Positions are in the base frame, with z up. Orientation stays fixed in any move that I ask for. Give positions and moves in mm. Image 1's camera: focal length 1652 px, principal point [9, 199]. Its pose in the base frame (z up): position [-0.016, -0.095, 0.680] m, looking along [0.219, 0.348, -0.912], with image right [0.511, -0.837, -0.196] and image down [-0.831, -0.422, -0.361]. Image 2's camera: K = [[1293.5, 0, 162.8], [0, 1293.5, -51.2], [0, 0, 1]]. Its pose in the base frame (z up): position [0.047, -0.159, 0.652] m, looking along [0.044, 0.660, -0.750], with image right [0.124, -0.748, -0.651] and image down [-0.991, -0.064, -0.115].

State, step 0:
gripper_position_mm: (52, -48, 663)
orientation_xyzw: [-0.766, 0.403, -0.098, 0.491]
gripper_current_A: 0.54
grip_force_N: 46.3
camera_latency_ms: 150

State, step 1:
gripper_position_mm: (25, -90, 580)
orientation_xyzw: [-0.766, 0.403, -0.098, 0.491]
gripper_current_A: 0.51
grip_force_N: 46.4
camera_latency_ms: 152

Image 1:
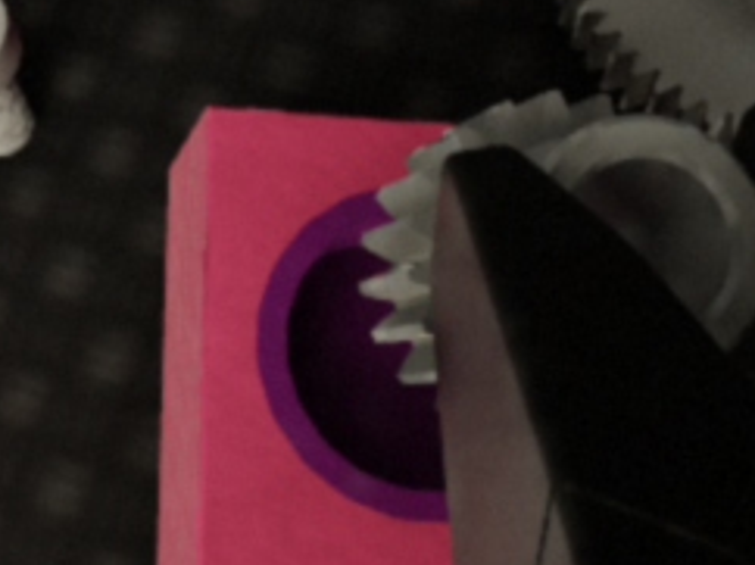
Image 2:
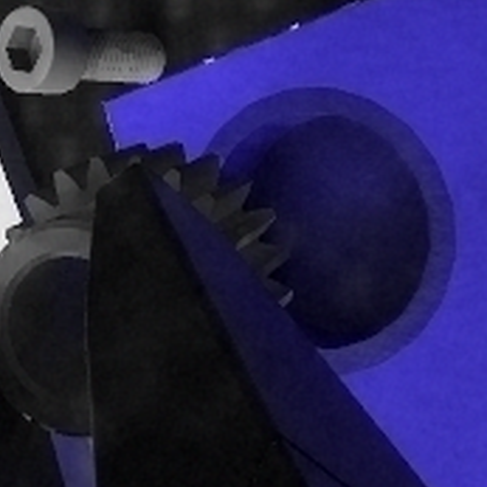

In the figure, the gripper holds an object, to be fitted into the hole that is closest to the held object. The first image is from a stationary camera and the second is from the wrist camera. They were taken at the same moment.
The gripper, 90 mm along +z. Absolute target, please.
(25, -90, 670)
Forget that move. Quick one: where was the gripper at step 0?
(52, -48, 663)
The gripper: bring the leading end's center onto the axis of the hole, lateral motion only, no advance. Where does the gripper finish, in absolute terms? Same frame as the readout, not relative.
(27, -93, 579)
